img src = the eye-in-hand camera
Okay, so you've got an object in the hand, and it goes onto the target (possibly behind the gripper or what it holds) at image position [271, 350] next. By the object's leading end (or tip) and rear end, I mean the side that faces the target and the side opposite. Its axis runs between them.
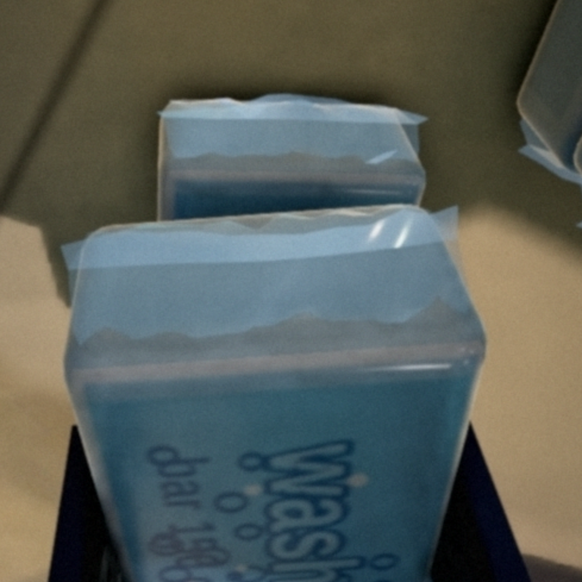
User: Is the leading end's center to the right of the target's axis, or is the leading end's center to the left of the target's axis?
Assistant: Left

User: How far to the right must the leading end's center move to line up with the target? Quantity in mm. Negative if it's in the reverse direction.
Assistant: 3.3

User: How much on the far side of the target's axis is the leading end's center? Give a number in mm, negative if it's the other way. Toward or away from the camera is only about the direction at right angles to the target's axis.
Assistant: -11.0

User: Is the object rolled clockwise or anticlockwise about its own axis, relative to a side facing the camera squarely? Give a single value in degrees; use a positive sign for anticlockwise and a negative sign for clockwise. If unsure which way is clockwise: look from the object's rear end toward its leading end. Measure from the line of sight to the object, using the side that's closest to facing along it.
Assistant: -3

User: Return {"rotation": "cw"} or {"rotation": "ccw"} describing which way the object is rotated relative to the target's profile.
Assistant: {"rotation": "ccw"}

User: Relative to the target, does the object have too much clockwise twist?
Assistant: No.

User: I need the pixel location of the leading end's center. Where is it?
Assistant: [262, 409]

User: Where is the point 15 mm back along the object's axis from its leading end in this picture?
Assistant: [270, 484]

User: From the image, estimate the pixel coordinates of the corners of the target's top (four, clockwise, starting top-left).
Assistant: [166, 174], [427, 180], [342, 470], [160, 471]

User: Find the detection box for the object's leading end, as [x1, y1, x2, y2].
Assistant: [89, 196, 421, 545]

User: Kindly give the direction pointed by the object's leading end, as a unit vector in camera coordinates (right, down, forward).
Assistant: [-0.04, -0.59, 0.81]

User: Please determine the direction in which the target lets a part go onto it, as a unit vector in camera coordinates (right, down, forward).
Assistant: [-0.04, -0.59, 0.81]

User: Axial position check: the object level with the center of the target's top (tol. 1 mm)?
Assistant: No

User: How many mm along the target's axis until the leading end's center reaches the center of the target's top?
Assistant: 22.9 mm

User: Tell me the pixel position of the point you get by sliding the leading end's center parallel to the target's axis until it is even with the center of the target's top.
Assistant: [251, 318]
